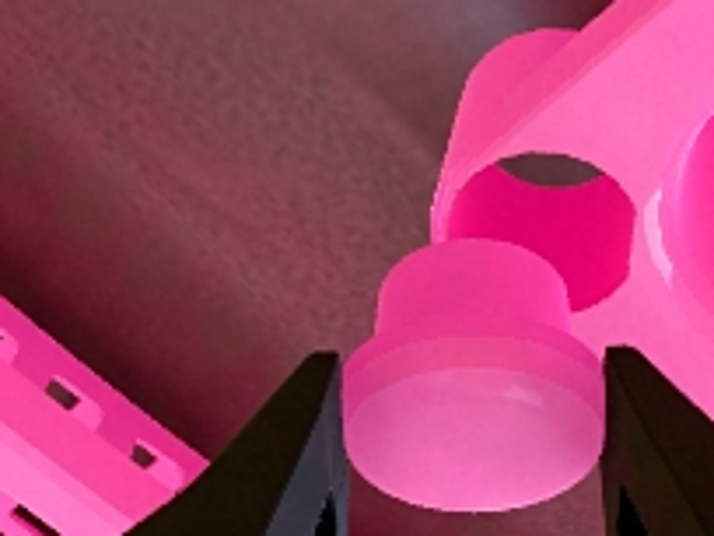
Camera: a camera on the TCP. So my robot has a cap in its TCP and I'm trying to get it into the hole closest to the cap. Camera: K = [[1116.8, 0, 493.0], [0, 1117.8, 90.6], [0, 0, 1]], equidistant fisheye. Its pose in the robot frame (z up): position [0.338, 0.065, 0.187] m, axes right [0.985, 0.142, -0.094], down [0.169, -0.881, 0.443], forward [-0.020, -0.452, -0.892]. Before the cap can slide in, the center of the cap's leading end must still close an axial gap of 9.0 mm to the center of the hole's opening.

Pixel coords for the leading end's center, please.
x=473, y=304
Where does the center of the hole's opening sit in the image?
x=543, y=237
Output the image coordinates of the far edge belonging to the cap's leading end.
x=464, y=363
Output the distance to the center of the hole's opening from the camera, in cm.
13.5 cm
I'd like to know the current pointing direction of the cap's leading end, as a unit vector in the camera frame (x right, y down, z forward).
[-0.02, -0.61, 0.79]
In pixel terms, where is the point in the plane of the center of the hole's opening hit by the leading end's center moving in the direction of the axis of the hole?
x=481, y=261
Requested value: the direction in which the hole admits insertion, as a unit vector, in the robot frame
[0.00, 0.00, -1.00]
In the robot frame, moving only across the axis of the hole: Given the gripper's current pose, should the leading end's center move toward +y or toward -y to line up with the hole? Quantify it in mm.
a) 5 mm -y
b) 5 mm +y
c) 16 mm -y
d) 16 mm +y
b
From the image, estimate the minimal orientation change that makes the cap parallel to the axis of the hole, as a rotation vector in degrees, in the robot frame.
[-10, -8, 0]
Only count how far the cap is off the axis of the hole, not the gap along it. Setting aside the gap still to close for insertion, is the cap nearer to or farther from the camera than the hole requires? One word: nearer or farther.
farther
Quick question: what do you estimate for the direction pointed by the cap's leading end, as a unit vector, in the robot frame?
[-0.14, 0.17, -0.98]
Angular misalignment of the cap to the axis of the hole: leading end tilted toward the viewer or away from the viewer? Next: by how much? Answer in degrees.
10.4° toward
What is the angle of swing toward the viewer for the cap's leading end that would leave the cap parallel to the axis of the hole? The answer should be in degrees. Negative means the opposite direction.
-10.4
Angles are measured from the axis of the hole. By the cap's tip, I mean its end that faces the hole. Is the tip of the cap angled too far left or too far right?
Too far left
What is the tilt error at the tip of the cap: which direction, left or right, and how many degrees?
Left, 7.4°
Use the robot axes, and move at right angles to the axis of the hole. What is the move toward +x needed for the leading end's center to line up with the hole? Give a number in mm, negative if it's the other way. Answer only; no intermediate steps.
7
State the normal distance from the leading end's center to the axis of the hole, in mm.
9
